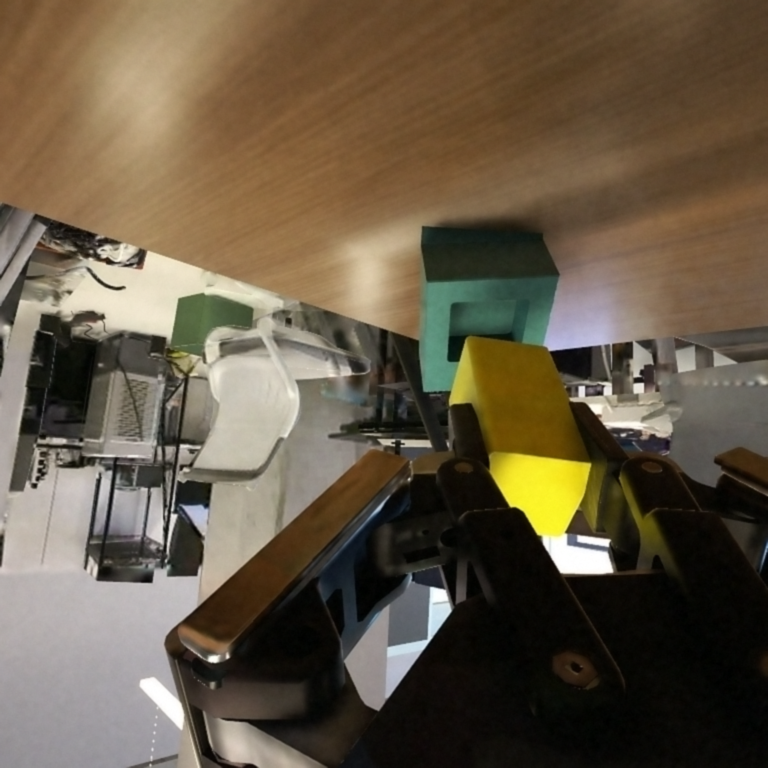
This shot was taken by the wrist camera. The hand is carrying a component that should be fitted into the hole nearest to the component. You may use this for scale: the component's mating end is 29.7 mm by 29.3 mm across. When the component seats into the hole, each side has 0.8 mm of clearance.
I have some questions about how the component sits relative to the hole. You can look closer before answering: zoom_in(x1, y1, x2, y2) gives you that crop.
zoom_in(340, 140, 730, 530)
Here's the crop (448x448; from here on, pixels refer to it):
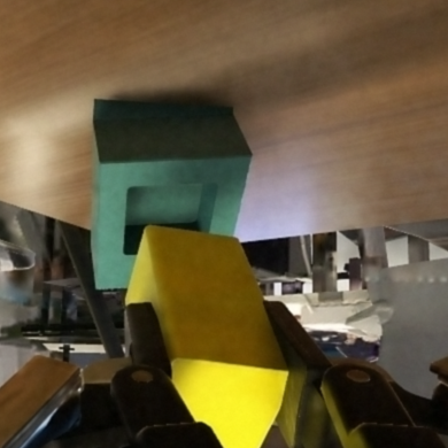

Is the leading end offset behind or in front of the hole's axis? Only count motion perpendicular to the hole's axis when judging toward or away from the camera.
in front

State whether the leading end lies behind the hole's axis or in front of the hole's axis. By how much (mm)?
4.9 mm in front

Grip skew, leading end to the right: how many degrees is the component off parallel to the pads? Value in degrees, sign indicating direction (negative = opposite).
-1

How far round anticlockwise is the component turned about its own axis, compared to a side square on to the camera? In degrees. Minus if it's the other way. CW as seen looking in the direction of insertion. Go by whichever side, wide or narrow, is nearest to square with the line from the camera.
-28

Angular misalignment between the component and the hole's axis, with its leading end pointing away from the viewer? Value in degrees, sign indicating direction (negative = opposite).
10

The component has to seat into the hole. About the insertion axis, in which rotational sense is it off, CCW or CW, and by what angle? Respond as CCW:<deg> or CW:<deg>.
CW:11

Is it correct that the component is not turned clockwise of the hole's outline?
No

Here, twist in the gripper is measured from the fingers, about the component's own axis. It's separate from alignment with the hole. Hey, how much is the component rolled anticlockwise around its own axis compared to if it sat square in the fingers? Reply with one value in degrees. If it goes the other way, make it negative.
-10
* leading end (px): (180, 270)
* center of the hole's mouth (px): (168, 220)
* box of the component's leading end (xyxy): [124, 223, 240, 313]
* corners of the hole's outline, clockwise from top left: (127, 186), (218, 182), (205, 251), (122, 255)
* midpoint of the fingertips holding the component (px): (201, 334)

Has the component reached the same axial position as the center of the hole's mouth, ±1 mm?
no
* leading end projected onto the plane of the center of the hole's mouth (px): (164, 210)
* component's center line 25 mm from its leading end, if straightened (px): (195, 331)
